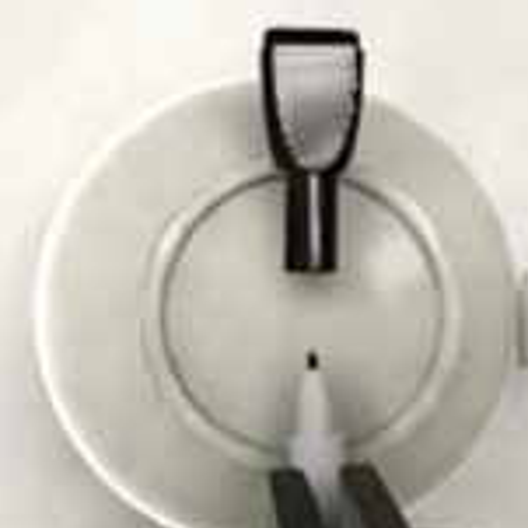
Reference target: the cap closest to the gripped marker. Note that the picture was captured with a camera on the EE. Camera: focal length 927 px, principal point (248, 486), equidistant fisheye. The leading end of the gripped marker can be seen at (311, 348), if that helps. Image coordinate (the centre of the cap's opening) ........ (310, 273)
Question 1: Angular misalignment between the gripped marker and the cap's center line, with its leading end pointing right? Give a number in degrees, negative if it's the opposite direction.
-4
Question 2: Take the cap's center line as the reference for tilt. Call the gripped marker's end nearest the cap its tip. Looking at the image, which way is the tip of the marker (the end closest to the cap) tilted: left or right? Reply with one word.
left
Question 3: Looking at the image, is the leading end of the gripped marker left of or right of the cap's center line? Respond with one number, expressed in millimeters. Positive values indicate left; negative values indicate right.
-0.3
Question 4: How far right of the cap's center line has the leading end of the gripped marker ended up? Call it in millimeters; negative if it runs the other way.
+0.3
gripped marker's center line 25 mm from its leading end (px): (318, 482)
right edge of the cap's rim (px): (330, 273)
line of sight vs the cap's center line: 88 degrees
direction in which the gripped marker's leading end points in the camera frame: [-0.06, -0.99, -0.14]
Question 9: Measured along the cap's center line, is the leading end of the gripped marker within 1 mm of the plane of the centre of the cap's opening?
no
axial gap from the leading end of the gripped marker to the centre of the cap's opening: 13.9 mm
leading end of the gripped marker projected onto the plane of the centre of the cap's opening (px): (312, 273)
